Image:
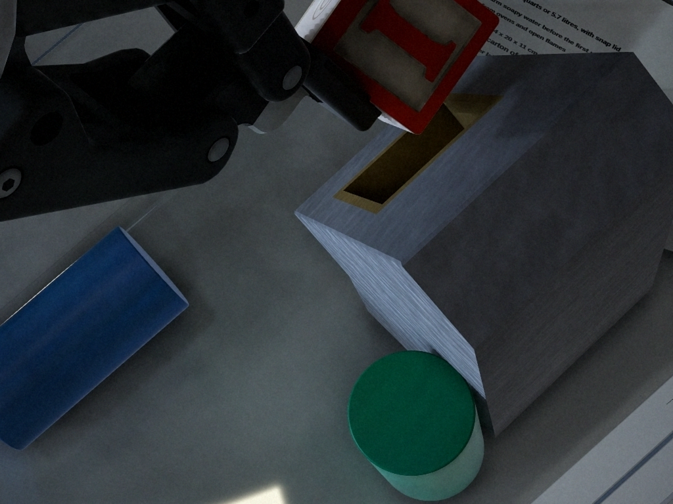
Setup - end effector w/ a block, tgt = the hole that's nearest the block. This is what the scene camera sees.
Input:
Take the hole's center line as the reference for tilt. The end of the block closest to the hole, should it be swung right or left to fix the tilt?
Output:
It should be swung left.
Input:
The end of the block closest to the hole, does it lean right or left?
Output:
It leans right.
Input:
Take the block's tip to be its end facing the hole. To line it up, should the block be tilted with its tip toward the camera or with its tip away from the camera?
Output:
Tilt it 2.3° with its tip toward the camera.
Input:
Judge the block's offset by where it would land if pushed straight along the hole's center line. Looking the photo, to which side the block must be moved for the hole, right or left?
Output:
Left
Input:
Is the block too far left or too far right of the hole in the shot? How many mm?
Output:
Right, 14.8 mm
